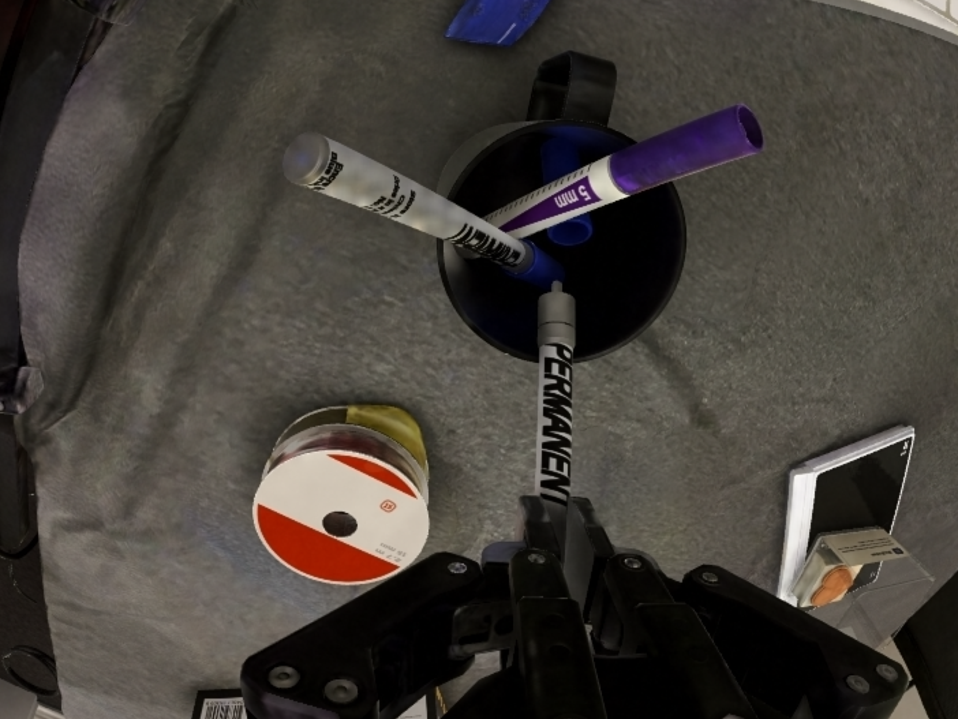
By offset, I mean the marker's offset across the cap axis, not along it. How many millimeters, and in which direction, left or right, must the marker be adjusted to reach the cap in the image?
7 mm, right

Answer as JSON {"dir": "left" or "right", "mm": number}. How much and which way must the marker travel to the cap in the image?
{"dir": "right", "mm": 7}

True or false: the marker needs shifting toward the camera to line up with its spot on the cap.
False

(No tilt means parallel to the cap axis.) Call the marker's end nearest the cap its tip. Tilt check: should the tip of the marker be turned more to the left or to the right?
left

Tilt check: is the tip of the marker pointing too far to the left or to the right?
right

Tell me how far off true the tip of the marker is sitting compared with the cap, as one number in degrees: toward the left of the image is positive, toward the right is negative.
-5.0°
